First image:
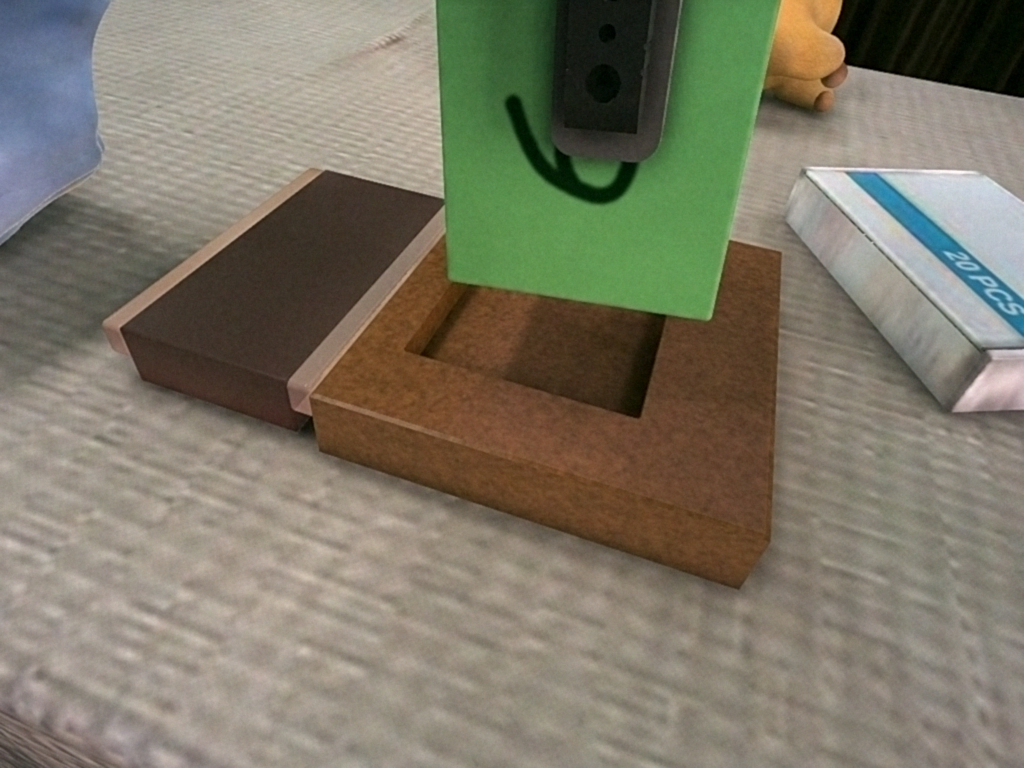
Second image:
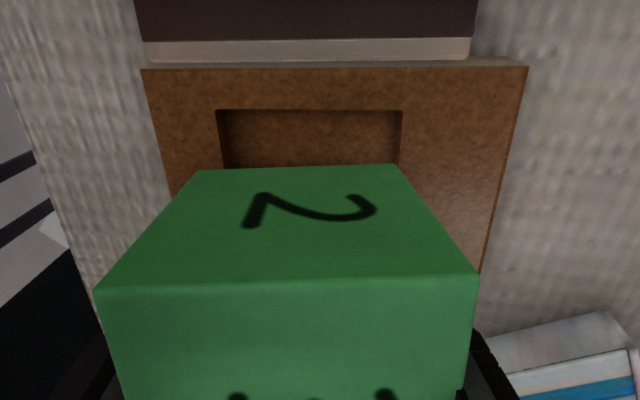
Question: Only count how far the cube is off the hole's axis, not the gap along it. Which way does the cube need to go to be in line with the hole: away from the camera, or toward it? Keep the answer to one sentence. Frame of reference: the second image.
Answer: It needs to go toward the camera.
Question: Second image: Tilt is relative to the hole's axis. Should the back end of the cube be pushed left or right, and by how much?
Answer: Left, 6°
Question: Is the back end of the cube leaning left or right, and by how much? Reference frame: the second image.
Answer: Right, 6°
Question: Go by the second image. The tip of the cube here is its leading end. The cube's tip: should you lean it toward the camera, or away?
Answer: toward
